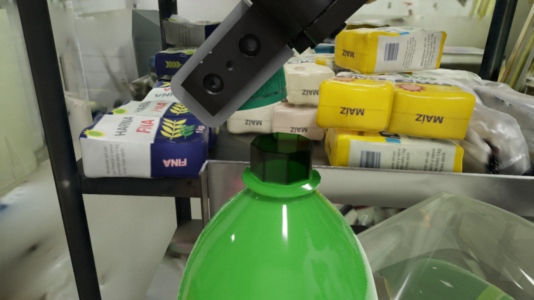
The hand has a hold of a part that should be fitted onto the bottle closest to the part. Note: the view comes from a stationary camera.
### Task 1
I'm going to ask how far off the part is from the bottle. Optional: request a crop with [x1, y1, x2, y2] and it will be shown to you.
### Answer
[150, 30, 350, 230]
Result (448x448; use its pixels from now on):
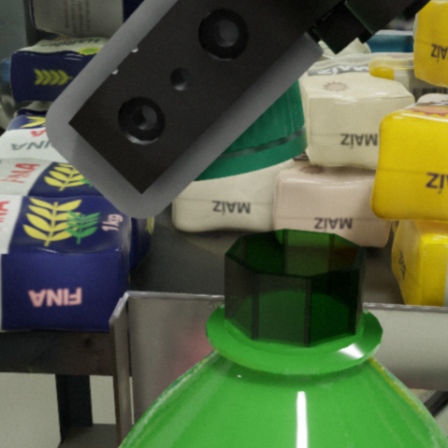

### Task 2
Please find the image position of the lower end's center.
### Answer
(217, 157)

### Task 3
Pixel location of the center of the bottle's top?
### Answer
(296, 251)

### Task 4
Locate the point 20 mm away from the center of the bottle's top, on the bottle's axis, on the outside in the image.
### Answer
(300, 142)

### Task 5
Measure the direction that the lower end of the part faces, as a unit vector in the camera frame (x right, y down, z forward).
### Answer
[0.14, 0.93, 0.35]

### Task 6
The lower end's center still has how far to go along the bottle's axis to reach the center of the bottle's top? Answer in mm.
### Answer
17.2 mm

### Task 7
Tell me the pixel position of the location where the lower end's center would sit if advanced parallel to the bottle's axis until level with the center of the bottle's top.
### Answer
(217, 250)

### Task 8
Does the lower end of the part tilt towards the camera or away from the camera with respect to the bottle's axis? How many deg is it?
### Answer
Towards, 1°

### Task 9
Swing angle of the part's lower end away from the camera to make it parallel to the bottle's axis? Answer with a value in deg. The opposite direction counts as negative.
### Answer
+1

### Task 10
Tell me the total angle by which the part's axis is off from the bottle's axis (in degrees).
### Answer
9°

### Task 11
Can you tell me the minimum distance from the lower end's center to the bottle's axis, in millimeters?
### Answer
14.3 mm
